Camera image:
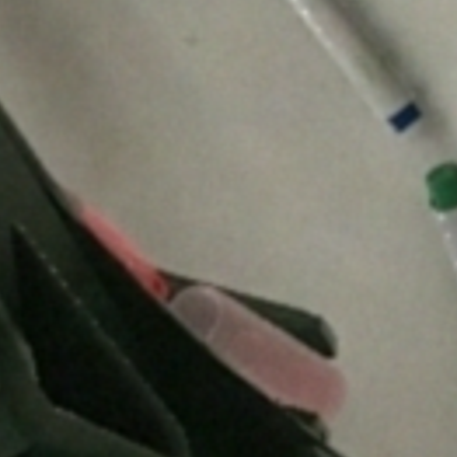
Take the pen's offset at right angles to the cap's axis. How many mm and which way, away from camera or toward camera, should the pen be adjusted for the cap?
5.9 mm away from the camera.

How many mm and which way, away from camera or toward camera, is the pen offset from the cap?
5.9 mm toward the camera.

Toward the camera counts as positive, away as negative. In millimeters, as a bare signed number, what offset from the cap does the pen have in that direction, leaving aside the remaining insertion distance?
5.9
